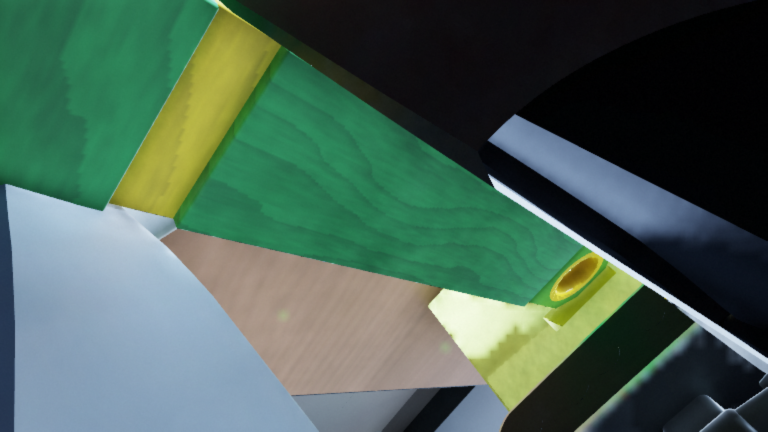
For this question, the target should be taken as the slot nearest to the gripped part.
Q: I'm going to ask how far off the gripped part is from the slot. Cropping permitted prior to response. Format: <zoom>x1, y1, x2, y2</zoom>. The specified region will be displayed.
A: <zoom>440, 60, 700, 320</zoom>
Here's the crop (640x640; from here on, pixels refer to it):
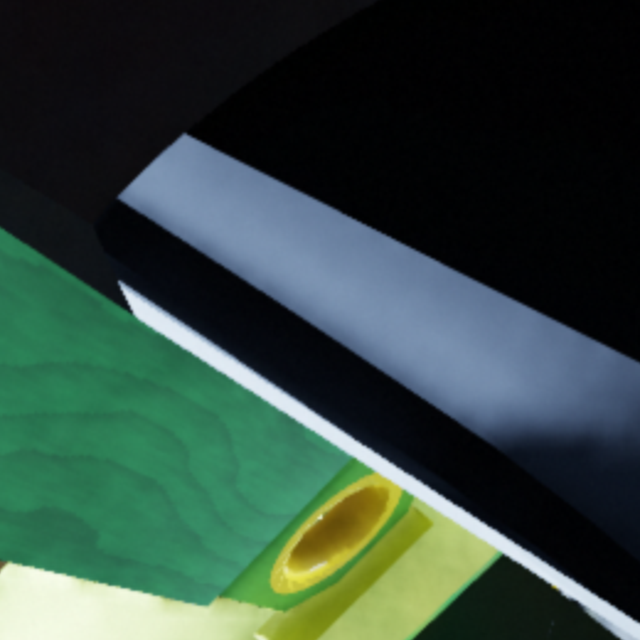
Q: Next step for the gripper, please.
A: Tilt the gripped part's back end 2.8° right and 4.2° up in the image, pivoting on its leading end. Move the gripped part 4.0 mm left and 5.5 mm down in the image. Then slide it straight in.
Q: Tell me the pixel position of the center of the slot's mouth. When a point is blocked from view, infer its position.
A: (341, 580)
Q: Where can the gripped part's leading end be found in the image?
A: (356, 533)
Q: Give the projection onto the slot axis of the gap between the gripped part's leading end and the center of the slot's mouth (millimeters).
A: 3.4
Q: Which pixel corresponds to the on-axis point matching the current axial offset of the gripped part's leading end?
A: (333, 575)
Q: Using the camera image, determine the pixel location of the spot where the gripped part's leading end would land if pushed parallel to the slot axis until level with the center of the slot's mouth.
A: (363, 538)
